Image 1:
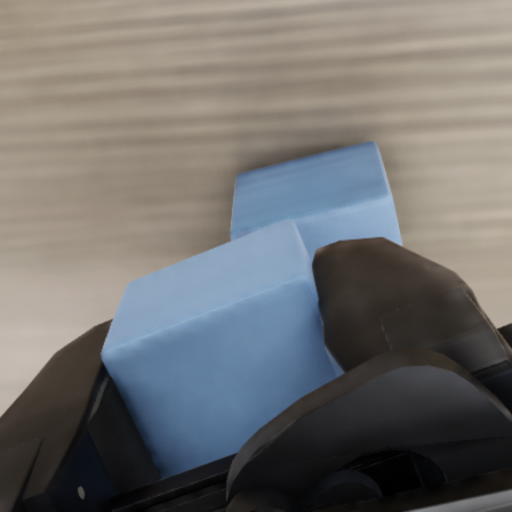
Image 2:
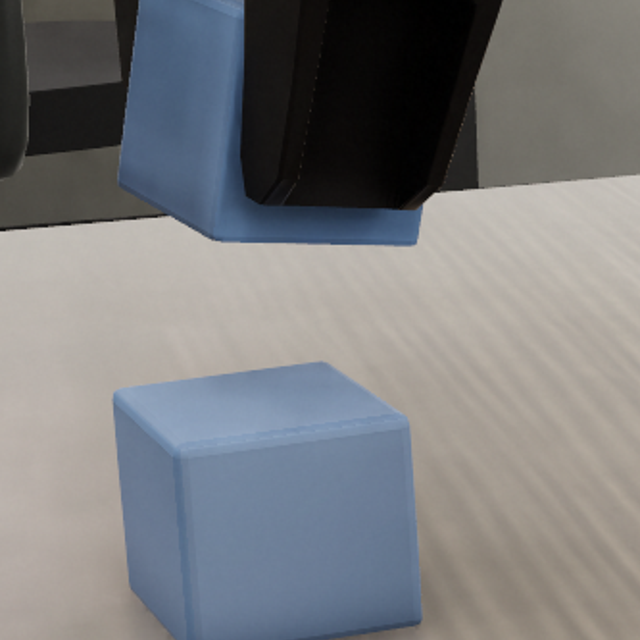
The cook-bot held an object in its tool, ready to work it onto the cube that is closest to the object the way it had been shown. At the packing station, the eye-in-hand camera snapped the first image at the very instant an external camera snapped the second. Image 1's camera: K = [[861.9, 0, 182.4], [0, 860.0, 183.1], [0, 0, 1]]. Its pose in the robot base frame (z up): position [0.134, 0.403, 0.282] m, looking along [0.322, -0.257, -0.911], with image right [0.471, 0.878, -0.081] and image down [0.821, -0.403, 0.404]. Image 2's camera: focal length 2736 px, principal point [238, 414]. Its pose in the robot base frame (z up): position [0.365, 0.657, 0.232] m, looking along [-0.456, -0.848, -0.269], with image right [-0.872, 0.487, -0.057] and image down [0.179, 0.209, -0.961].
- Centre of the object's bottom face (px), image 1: [241, 327]
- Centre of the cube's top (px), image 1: [326, 283]
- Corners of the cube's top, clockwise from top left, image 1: [227, 231], [392, 195], [421, 333], [266, 362]
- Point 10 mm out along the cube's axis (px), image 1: [330, 313]
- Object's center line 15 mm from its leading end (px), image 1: [240, 367]
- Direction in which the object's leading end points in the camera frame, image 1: [0.07, -0.23, 0.97]
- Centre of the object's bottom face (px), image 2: [264, 215]
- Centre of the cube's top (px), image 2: [255, 399]
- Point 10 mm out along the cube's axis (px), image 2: [251, 318]
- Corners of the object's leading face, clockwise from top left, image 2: [112, 184], [311, 190], [422, 247], [212, 242]
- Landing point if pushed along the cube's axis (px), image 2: [273, 366]
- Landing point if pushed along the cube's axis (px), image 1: [243, 268]
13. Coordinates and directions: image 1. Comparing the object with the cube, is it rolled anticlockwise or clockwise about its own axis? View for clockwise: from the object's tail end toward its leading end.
Anticlockwise
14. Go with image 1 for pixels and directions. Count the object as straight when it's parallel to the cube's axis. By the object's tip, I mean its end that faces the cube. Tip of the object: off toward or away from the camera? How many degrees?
Away, 11°
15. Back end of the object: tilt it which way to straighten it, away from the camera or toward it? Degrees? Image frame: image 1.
Away from the camera, 11°
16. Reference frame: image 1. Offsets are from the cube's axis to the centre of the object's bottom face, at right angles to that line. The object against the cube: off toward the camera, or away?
toward the camera
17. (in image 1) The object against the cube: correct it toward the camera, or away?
away
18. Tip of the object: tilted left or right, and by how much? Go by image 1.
Left by 2°
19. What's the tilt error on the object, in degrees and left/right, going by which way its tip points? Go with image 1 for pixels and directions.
2° left
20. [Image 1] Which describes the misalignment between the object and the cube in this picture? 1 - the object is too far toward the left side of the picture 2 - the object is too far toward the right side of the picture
1
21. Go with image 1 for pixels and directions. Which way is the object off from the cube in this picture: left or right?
left
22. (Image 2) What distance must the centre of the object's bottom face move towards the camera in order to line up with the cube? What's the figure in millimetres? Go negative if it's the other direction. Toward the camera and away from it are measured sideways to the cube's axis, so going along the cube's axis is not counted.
15.2
